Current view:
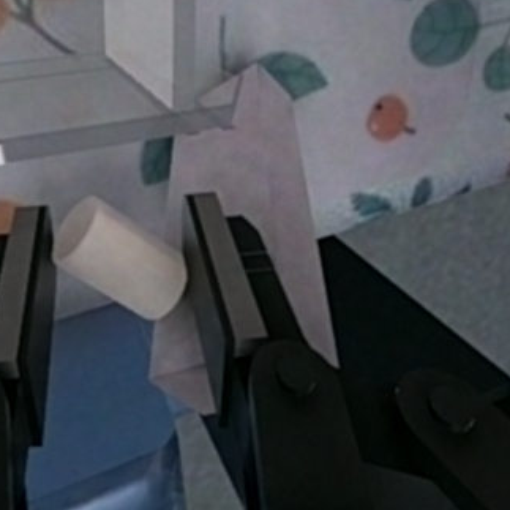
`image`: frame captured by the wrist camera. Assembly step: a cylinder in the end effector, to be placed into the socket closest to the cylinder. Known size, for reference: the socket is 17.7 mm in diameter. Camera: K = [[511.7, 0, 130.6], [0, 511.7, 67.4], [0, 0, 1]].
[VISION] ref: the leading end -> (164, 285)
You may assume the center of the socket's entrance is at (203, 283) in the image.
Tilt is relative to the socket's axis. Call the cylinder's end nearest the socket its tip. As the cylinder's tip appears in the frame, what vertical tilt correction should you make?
Tip tilted down
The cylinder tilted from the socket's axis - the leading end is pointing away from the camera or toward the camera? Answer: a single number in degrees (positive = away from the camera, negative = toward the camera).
-3.5
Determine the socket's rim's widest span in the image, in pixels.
76 px
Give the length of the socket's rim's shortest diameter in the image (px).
50 px
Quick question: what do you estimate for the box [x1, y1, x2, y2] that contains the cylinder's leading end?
[140, 252, 189, 321]
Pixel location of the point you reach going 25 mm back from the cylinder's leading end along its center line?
(80, 232)
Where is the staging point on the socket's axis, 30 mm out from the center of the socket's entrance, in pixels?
(116, 217)
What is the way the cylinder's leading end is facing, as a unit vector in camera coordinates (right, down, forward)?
[0.75, 0.59, 0.30]
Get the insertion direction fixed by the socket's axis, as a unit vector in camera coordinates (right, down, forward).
[0.69, 0.64, 0.34]
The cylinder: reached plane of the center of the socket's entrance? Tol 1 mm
no
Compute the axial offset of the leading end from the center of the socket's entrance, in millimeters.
9.5 mm
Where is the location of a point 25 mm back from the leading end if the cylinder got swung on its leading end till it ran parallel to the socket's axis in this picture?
(86, 228)
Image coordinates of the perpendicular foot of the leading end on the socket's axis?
(177, 263)
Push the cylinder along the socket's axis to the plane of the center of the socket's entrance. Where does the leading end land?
(190, 304)
